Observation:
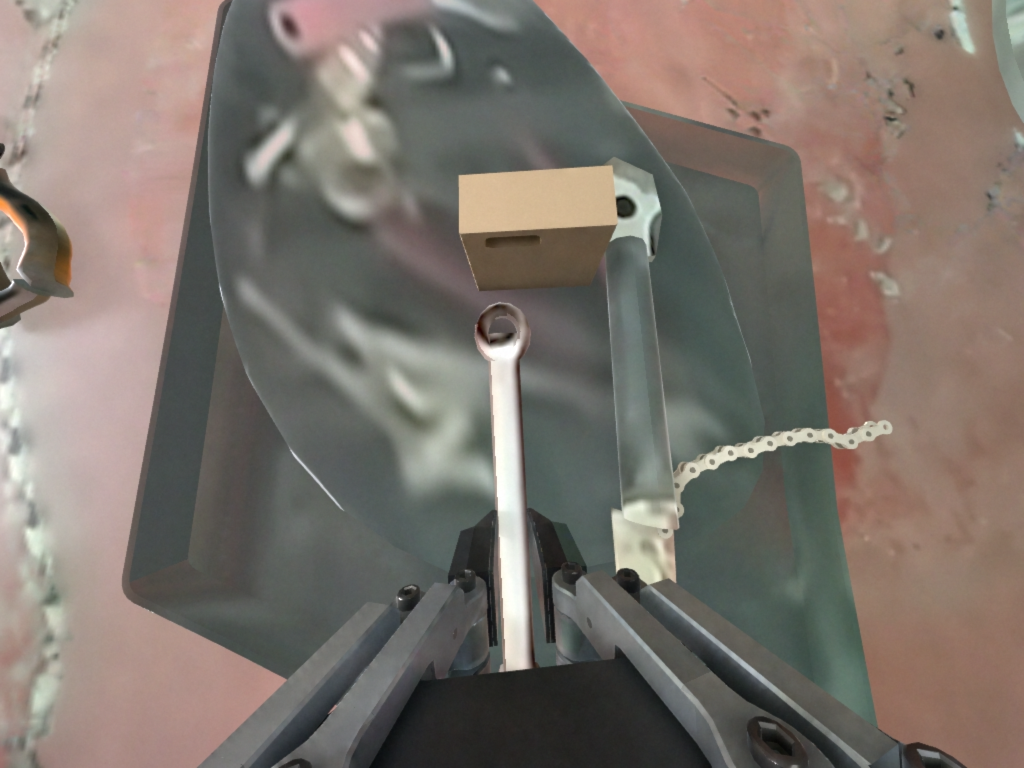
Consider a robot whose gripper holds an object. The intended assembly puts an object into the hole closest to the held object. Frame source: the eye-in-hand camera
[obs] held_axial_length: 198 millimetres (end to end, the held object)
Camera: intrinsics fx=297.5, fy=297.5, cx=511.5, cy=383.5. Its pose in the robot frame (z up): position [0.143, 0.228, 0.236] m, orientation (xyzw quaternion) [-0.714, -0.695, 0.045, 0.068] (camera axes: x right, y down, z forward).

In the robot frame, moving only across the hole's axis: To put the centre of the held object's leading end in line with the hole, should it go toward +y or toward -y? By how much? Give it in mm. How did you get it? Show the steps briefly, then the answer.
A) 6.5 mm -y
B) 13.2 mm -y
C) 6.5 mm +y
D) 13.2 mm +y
Move to the right ≈ 6.6 mm, along [0.00, 1.00, 0.03]
Move further from the camera ≈ -2.1 mm, along [0.00, 0.03, -1.00]
y: 6.6 × 1.0 + -2.1 × 0.03 = 6.5 mm
=> C
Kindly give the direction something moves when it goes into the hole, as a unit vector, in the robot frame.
[-1.00, 0.00, 0.00]
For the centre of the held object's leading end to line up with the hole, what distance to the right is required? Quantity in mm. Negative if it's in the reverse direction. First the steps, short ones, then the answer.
Leading end at x=500, y=302, hole at x=512, y=241
Gap along the axis ≈ 29.2 mm
Pushed straight in, it lands at x=499, y=244
Its miss has a component of 13.8 px to the left
Scale that way ≈ 2.09 px/mm
Offset = 13.8 / 2.09 = 6.6 mm
=> 6.6
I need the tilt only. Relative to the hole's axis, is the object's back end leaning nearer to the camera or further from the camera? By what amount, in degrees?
9° further
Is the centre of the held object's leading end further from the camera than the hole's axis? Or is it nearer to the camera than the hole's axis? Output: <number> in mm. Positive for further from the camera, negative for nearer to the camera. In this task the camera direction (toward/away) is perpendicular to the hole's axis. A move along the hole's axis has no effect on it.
2.1
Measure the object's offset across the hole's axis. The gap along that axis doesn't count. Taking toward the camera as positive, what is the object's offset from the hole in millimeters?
-2.1 mm
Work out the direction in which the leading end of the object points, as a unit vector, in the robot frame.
[-0.99, -0.02, 0.15]
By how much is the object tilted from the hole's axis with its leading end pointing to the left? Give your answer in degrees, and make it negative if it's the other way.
1
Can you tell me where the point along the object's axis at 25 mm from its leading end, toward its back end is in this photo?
x=502, y=355
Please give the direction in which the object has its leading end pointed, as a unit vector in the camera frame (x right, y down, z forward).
[-0.05, -1.00, 0.01]
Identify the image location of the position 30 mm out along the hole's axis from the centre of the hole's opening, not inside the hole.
x=514, y=301
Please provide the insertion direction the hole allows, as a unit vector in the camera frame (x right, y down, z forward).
[-0.03, -0.99, 0.16]
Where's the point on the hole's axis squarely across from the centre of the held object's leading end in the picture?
x=514, y=299
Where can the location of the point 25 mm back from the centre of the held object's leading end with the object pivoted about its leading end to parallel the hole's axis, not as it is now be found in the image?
x=501, y=354
